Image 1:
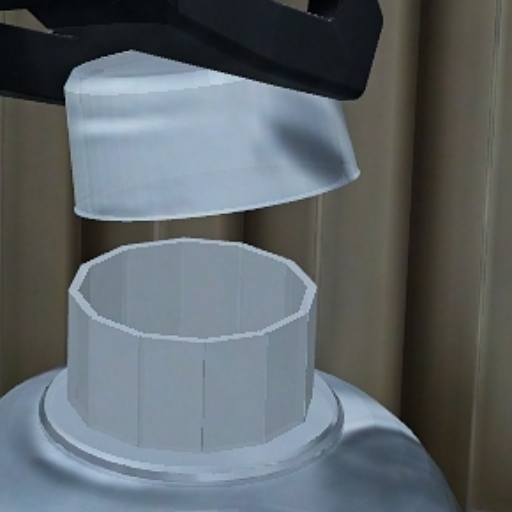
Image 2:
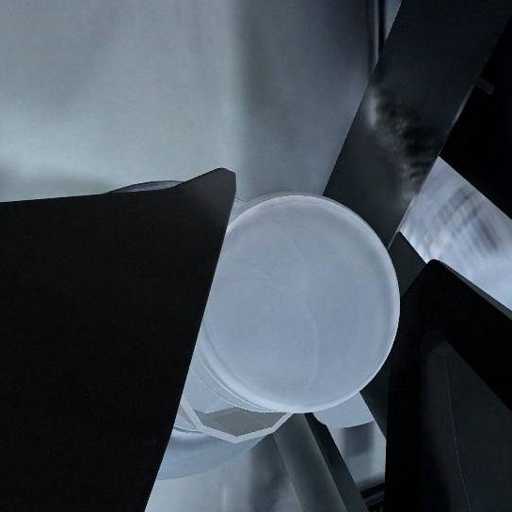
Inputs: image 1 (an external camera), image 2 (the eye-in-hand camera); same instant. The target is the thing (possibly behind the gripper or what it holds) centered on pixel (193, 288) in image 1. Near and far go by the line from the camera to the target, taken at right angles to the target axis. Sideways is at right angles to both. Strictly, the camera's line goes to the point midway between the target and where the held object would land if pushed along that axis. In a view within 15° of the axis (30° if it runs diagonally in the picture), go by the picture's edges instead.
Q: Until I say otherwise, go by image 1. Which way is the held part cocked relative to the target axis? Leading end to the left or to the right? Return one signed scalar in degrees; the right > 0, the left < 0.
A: 9
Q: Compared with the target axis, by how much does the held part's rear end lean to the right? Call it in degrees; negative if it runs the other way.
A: -9
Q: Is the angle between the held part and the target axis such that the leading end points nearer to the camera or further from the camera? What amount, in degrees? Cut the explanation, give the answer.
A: 14° nearer
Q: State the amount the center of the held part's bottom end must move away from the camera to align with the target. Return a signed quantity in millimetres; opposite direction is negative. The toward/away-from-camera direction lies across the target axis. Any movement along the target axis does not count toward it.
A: -12.8
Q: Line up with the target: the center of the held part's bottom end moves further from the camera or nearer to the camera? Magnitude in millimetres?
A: 12.8 mm nearer
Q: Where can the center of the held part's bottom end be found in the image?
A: (217, 190)
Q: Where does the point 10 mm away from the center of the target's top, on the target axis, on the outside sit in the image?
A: (194, 225)
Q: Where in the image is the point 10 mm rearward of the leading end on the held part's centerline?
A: (208, 124)
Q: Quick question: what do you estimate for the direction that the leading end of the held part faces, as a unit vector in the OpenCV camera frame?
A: [0.13, 0.98, 0.15]
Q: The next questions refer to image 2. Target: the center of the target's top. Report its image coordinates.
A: (253, 359)
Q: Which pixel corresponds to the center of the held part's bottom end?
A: (278, 305)
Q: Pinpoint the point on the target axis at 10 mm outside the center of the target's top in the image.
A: (274, 368)
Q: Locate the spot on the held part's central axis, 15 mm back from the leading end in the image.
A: (302, 299)
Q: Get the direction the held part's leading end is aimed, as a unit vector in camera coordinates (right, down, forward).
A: [-0.40, 0.24, 0.89]
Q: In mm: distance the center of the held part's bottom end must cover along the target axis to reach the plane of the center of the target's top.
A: 10.2 mm
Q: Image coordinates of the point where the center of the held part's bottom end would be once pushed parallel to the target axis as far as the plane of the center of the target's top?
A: (257, 300)
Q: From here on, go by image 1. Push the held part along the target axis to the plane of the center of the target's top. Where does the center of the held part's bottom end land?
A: (215, 252)
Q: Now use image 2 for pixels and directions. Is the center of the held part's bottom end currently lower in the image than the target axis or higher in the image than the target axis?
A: higher
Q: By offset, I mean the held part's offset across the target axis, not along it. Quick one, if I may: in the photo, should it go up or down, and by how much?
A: Down, 12.4 mm
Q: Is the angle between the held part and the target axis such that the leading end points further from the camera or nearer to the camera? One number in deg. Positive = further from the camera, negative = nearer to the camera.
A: 15
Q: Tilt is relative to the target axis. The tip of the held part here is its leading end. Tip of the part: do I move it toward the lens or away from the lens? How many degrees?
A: Toward the lens, 15°
